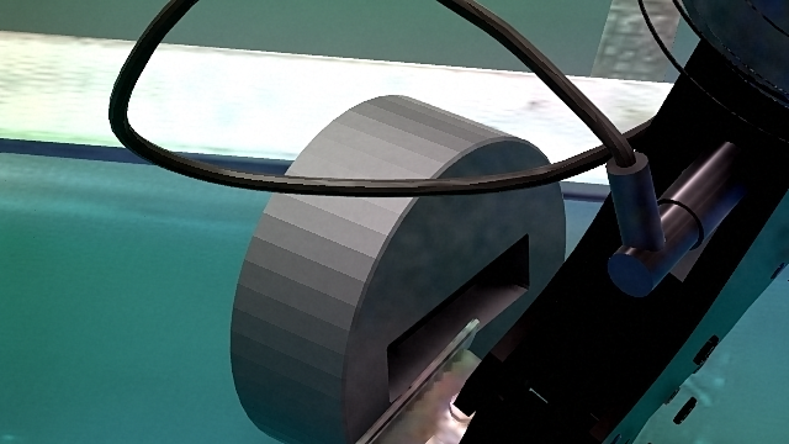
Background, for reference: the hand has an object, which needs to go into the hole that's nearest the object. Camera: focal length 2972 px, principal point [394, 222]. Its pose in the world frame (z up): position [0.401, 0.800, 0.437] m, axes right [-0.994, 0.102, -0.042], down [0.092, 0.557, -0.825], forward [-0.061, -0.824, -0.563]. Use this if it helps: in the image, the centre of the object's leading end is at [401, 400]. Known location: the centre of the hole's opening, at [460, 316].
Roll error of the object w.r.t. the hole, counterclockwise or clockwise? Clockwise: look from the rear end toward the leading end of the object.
Counterclockwise
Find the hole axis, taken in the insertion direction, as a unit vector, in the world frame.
[0.72, -0.69, 0.00]
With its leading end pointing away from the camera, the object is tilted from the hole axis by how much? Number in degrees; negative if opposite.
-22
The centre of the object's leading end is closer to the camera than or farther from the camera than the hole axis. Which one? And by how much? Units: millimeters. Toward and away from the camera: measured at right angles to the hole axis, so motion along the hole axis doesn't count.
15.6 mm closer
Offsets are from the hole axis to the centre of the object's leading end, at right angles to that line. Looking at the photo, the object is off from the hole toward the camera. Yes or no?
Yes
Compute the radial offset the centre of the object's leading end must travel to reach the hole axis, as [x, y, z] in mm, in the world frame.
[-17.4, -18.3, 3.8]
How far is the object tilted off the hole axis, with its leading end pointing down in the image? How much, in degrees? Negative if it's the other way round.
-16
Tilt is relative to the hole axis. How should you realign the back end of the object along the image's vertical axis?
Tilt it up
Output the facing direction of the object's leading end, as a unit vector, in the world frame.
[0.69, -0.57, 0.44]
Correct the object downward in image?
No
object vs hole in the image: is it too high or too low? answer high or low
low
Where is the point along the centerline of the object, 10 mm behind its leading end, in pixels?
[440, 431]
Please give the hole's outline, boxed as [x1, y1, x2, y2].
[386, 232, 529, 404]
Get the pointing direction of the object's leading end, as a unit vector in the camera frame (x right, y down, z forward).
[-0.77, -0.62, 0.18]
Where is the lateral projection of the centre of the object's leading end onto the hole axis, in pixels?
[476, 323]
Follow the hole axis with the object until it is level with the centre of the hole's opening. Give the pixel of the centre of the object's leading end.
[386, 393]
